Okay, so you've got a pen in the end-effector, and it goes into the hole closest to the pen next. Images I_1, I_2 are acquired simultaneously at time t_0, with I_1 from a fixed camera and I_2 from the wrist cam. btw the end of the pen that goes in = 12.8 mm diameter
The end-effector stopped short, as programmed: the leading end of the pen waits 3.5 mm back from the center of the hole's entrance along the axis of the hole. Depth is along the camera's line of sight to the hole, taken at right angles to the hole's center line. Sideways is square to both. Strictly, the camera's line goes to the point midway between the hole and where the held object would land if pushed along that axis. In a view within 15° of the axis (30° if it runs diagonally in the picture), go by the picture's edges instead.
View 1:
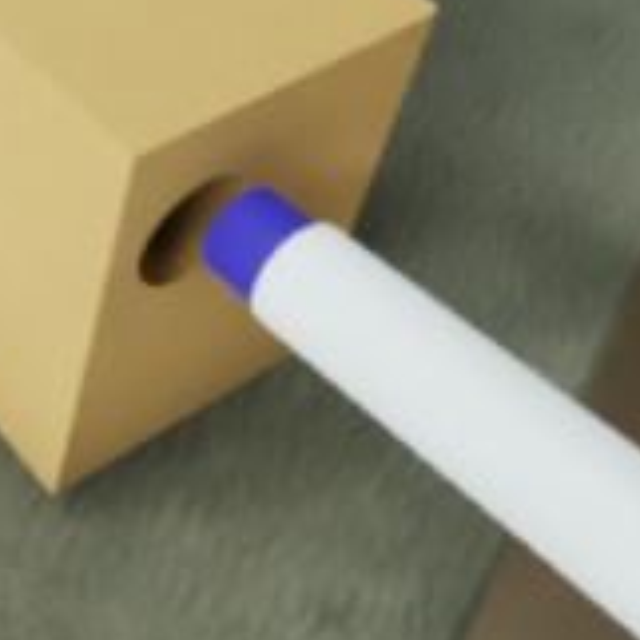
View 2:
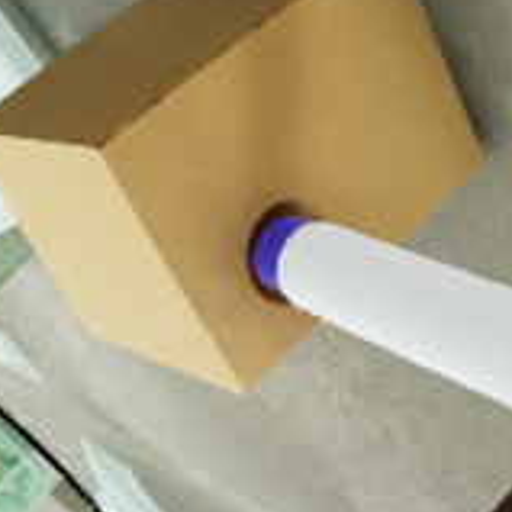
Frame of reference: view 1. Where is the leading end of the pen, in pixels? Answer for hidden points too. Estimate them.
(238, 227)

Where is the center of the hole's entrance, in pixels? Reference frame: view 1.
(194, 230)

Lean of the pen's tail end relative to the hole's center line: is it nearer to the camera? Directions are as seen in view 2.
Yes

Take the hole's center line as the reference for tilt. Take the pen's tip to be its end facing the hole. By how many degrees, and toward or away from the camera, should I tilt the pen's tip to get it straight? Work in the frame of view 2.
4 degrees, toward the camera.

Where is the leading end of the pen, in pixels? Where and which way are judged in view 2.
(285, 252)

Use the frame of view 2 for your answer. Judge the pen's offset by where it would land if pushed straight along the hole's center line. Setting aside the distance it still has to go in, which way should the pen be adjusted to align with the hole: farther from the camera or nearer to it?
Farther

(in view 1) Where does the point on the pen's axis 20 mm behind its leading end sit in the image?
(387, 345)

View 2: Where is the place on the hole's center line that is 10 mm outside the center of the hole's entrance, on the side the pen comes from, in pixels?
(330, 261)

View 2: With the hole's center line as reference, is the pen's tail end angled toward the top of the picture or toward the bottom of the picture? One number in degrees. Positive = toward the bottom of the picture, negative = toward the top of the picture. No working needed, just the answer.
6

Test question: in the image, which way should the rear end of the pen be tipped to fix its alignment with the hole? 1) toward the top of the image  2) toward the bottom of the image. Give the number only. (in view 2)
1

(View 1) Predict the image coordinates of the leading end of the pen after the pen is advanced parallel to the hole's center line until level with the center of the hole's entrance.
(215, 207)

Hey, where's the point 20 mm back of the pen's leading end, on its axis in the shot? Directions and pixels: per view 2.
(361, 284)

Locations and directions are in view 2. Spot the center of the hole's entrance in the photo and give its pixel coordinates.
(289, 252)

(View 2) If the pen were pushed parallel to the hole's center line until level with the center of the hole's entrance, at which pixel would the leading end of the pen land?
(271, 249)

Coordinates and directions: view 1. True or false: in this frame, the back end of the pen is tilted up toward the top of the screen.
True
